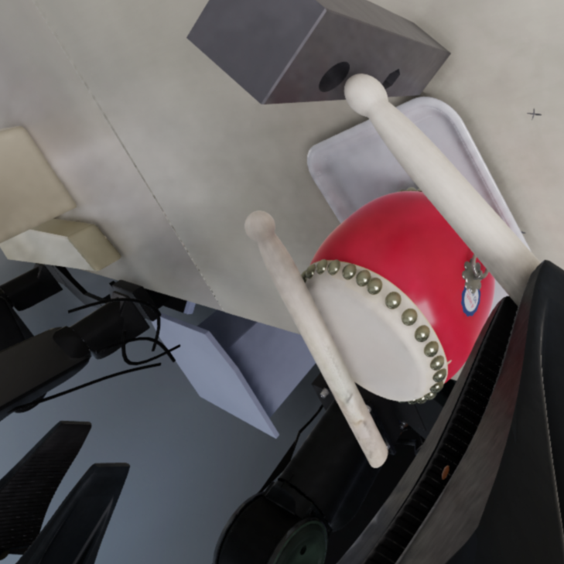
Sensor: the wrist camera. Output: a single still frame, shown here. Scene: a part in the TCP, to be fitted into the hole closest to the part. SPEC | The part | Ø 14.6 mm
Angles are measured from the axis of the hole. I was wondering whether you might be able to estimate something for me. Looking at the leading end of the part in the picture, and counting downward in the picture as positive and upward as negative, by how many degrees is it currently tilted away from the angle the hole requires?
-7°

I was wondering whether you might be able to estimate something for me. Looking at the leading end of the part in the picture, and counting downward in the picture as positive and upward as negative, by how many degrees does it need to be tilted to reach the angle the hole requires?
+7°

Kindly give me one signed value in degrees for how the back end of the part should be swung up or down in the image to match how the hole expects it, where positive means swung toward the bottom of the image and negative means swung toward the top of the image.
-7°

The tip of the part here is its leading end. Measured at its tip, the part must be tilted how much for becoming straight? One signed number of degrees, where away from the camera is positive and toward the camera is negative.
-11°

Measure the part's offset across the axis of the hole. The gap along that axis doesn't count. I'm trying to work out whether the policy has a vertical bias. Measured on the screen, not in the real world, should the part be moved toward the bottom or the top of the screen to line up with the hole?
Bottom
